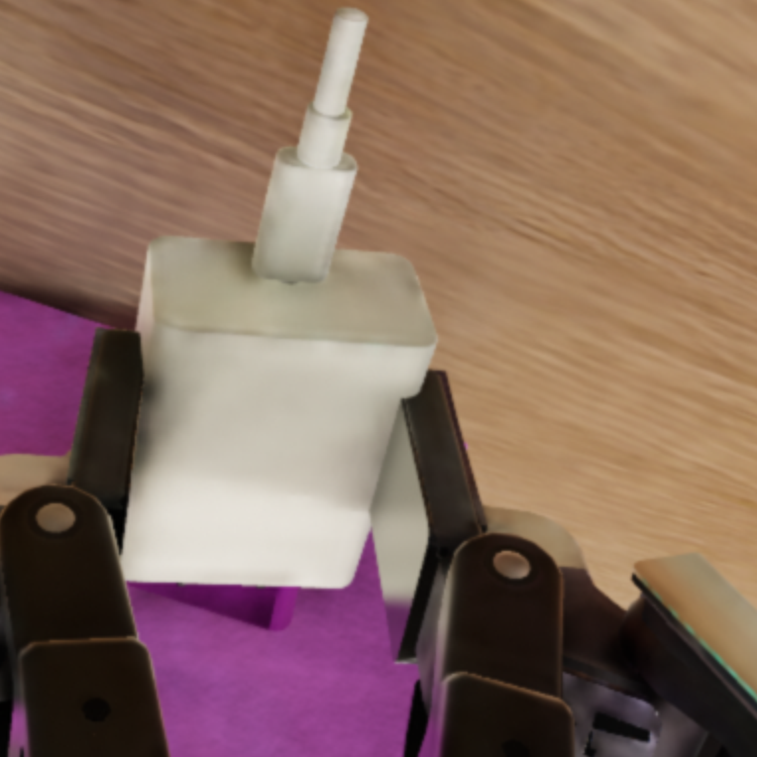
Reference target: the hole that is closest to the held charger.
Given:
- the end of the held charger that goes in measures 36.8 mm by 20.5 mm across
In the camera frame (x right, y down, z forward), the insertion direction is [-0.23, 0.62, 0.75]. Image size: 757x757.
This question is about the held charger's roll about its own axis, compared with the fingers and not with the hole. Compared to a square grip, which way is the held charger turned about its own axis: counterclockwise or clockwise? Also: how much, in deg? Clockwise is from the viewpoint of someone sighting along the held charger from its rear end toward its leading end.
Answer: 6.9° counterclockwise
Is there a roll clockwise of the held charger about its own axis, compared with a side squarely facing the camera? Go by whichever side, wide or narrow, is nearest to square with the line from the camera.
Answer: No
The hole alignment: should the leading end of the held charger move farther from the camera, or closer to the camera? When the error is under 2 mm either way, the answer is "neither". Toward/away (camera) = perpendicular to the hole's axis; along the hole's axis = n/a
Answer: Farther
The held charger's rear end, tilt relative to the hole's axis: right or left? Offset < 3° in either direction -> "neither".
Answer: Left
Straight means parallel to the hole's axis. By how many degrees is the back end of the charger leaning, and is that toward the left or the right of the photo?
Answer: 7.0°, toward the left.
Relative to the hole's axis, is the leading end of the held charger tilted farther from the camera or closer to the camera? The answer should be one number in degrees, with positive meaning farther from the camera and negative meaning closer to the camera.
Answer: -8.5
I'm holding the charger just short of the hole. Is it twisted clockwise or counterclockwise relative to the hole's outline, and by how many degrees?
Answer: Counterclockwise, 15.8 degrees.
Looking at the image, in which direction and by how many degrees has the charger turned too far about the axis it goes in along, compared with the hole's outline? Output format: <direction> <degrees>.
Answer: counterclockwise 15.8
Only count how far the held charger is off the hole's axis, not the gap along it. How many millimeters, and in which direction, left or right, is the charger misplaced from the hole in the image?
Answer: 6.2 mm, right
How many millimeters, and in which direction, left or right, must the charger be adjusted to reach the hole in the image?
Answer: 6.2 mm, left
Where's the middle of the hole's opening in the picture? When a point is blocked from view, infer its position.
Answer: (189, 544)
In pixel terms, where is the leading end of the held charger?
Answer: (219, 573)
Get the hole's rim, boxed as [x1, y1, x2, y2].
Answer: [58, 457, 311, 636]
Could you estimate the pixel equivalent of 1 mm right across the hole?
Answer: 6.2
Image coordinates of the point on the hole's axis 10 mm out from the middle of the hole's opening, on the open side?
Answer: (203, 511)
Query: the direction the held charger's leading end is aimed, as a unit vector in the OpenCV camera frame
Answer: [-0.16, 0.76, 0.63]
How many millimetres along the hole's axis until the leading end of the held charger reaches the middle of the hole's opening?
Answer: 3.4 mm
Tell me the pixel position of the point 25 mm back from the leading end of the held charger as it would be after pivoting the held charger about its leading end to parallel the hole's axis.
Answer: (259, 486)
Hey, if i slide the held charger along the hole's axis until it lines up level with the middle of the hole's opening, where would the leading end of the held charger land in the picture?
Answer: (214, 584)
